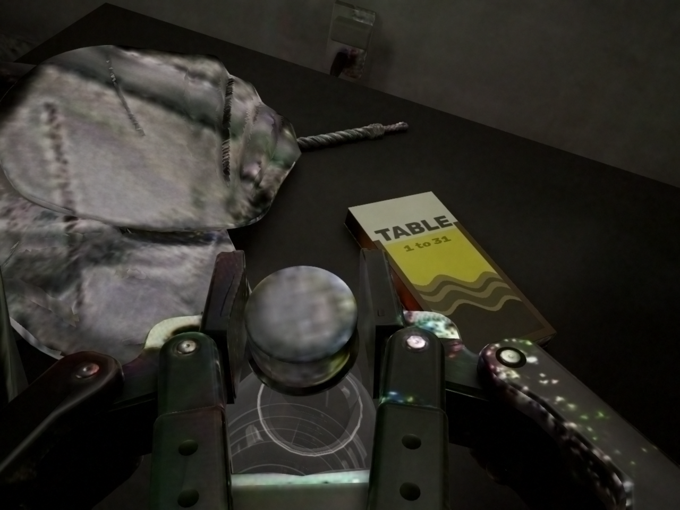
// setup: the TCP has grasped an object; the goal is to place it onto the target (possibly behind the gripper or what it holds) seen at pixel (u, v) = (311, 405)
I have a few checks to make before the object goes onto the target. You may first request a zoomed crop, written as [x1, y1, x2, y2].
[180, 270, 420, 510]
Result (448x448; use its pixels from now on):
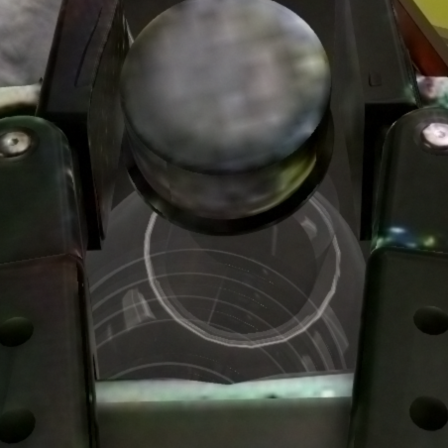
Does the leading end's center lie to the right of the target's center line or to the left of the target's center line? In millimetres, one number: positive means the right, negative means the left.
-7.2
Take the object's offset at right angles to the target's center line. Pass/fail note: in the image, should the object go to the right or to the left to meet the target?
To the right
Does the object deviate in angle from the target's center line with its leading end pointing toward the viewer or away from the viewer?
Away
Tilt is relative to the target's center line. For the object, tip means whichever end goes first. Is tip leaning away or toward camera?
away
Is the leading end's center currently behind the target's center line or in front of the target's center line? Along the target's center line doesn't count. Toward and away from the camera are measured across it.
Behind
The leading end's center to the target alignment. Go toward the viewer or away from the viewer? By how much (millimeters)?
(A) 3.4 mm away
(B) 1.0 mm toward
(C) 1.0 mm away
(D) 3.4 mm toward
D
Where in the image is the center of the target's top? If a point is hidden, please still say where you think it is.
[244, 252]
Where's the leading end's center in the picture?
[228, 137]
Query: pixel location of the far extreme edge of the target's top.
[267, 163]
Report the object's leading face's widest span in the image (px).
212
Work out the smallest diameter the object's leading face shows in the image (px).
189
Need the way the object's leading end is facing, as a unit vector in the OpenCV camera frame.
[-0.02, 0.59, 0.80]
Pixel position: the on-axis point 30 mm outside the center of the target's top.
[276, 145]
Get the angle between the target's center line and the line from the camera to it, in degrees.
32
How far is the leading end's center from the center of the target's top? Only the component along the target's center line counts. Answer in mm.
24.4 mm
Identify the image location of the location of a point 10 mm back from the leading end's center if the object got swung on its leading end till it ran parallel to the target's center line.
[238, 96]
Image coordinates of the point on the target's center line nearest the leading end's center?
[269, 167]
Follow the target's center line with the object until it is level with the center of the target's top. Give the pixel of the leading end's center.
[207, 223]
